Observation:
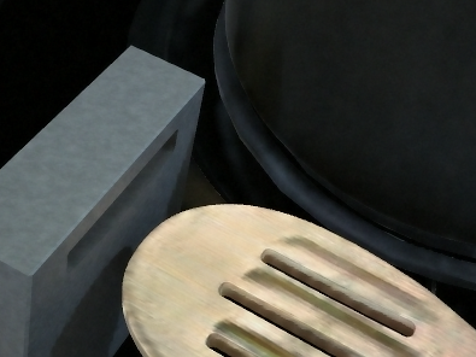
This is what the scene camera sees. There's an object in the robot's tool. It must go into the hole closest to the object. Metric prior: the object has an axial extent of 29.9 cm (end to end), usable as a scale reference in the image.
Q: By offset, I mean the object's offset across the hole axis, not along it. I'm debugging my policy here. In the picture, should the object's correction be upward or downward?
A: Upward

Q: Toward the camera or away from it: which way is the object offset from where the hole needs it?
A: Away

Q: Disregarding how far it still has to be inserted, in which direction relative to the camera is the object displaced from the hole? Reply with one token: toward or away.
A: away

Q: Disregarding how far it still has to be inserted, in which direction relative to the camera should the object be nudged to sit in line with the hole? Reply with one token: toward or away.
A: toward
